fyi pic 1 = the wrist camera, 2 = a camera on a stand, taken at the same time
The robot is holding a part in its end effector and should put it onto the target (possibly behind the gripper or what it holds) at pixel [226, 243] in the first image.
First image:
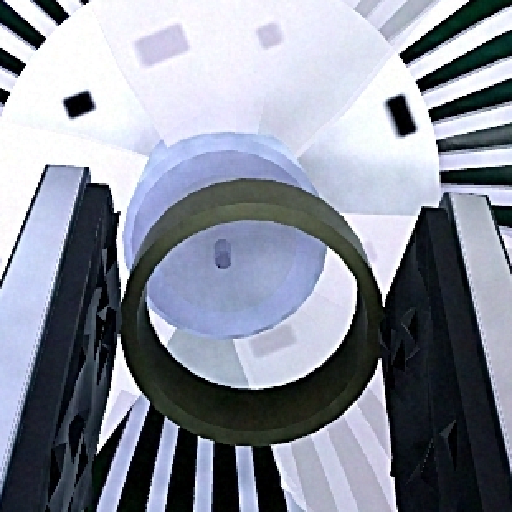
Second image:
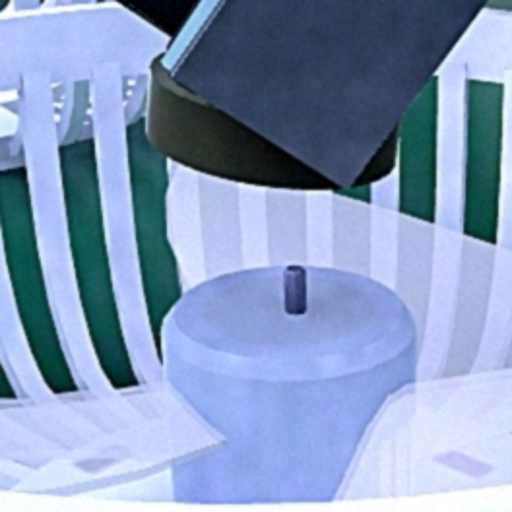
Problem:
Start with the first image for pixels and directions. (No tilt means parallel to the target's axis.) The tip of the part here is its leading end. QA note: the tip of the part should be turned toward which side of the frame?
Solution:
Left
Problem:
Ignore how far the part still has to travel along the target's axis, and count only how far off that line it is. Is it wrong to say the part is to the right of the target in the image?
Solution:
No
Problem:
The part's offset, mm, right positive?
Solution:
2.3 mm
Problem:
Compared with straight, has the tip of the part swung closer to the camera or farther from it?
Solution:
closer
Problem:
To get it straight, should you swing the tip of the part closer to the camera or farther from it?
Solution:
farther
